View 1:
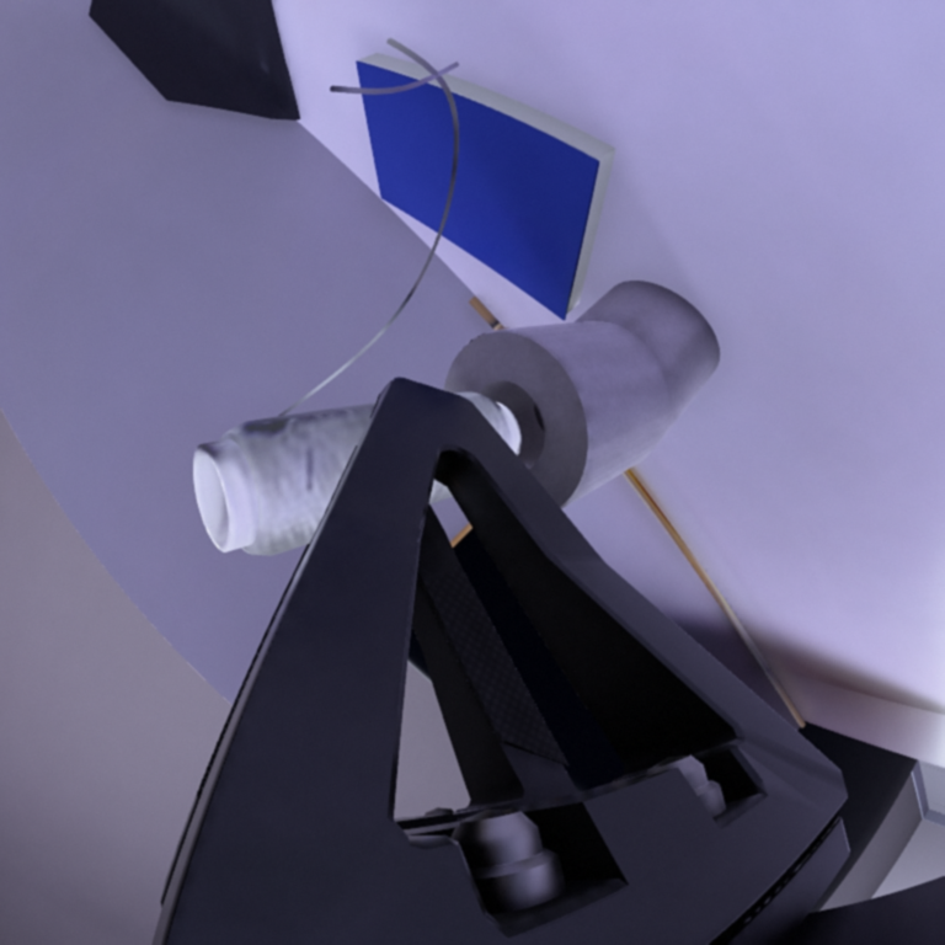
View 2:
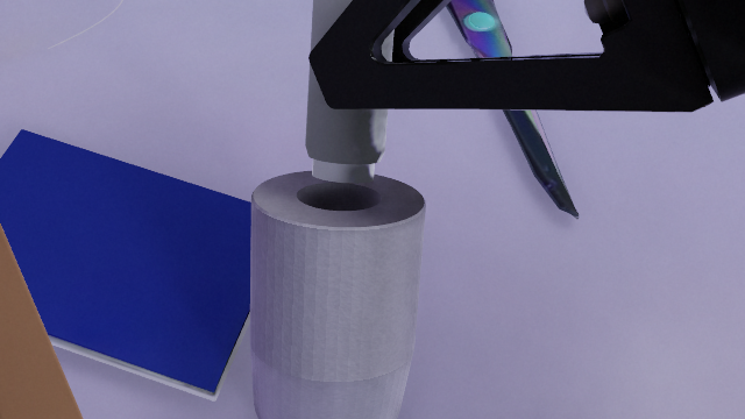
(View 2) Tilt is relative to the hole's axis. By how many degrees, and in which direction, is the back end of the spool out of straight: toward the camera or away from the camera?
7°, away from the camera
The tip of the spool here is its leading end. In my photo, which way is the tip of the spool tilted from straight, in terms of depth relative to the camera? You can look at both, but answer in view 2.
Toward the camera
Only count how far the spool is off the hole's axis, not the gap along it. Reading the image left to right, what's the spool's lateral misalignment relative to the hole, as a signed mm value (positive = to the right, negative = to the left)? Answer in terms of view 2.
+0.7 mm
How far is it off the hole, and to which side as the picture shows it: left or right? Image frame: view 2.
0.7 mm to the right
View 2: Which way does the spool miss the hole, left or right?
right
